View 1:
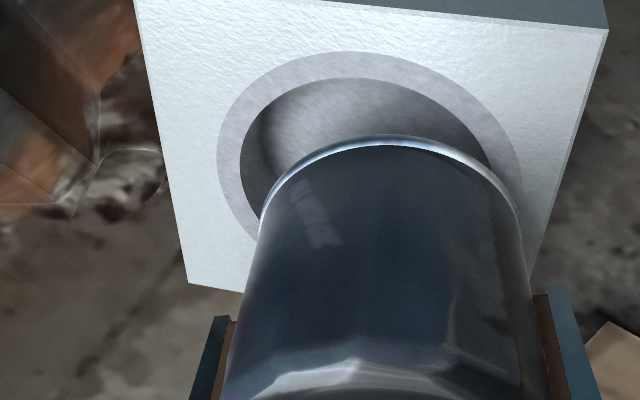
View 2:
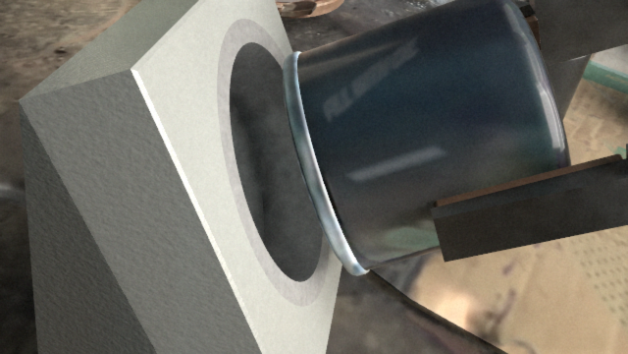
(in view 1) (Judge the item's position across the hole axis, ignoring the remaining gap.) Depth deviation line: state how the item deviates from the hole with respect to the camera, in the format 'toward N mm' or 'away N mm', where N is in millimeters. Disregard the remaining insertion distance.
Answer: away 7.2 mm

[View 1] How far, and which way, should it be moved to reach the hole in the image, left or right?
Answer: 9.5 mm left

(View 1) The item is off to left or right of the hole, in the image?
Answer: Right

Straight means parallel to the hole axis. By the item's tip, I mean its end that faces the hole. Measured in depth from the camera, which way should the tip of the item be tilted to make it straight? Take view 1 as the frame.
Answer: Toward the camera

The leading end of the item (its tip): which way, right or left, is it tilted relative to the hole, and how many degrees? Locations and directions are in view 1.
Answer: Left, 7°

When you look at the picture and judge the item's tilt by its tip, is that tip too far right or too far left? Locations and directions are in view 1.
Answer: The tip is too far left.

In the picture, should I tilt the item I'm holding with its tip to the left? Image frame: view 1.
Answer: No
